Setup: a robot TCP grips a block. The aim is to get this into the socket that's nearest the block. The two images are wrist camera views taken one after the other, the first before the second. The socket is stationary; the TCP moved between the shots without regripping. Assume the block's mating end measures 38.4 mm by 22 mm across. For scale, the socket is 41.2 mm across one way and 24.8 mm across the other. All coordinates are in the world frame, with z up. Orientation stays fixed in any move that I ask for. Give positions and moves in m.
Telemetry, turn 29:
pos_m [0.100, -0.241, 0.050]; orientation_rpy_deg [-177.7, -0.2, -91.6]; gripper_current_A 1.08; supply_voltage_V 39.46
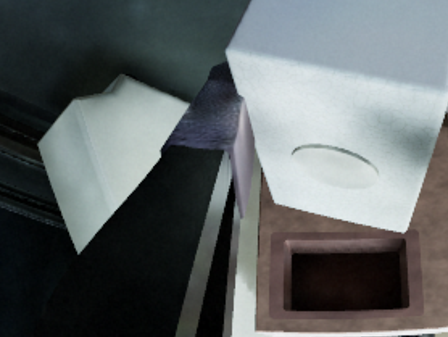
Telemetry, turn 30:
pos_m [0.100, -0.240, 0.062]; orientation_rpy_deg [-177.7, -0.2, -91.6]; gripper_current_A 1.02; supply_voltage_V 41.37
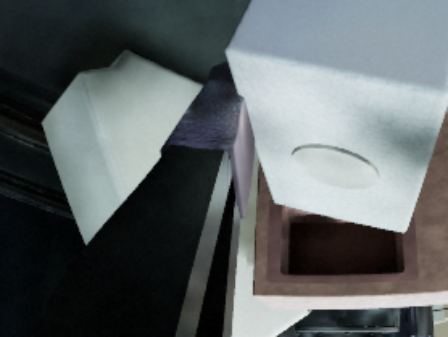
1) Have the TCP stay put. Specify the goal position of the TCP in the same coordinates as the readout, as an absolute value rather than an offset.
[0.100, -0.240, 0.062]
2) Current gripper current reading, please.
1.02 A
